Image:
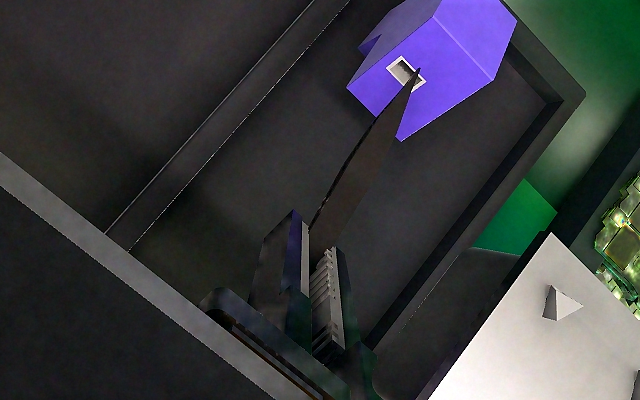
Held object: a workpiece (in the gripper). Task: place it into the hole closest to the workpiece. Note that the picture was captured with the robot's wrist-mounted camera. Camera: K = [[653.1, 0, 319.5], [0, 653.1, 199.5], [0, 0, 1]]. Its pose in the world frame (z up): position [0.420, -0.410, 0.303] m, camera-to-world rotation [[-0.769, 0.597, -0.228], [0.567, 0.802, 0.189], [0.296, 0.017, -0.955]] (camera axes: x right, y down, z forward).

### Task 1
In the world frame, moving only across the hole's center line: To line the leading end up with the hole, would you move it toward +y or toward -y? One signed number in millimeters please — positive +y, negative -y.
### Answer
0.3
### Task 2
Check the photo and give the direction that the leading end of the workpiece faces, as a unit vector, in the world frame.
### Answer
[-0.87, -0.19, -0.44]
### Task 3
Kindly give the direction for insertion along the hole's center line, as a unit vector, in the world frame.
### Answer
[-0.83, -0.18, -0.53]
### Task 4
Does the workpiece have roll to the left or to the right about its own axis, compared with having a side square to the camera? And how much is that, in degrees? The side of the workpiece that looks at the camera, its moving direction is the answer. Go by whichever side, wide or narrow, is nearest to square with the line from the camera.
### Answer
19.6 degrees right
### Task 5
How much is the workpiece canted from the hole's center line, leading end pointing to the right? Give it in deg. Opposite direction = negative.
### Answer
1.4
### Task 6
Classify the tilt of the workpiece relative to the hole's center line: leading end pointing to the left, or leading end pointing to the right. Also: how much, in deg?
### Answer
1.4 degrees right
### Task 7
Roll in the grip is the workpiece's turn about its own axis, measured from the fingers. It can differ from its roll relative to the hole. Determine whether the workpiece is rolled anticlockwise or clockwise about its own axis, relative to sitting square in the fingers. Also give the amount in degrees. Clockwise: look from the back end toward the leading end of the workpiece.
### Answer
0.8 degrees clockwise
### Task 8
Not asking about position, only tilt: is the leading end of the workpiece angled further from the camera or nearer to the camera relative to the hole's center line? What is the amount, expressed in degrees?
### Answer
5.2 degrees nearer
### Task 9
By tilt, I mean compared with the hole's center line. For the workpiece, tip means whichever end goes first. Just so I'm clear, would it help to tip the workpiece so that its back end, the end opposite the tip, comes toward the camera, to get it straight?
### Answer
Yes
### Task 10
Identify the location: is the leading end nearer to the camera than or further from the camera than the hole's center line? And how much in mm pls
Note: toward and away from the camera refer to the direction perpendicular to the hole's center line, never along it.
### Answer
6.9 mm nearer
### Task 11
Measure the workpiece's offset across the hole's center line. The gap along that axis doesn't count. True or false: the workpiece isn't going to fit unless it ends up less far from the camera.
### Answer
False
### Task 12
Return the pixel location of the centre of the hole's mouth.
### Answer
[405, 74]
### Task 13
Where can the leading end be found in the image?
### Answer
[418, 68]
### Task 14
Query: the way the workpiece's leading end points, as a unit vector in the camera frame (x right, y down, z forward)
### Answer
[0.43, -0.68, 0.59]
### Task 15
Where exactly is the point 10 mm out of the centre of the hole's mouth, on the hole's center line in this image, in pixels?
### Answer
[397, 89]
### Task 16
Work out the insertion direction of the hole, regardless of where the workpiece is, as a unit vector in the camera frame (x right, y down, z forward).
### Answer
[0.39, -0.65, 0.66]
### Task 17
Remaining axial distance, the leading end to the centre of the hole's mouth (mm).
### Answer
2.7 mm
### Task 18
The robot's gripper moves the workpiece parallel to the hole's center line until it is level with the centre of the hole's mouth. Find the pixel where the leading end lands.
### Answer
[421, 65]
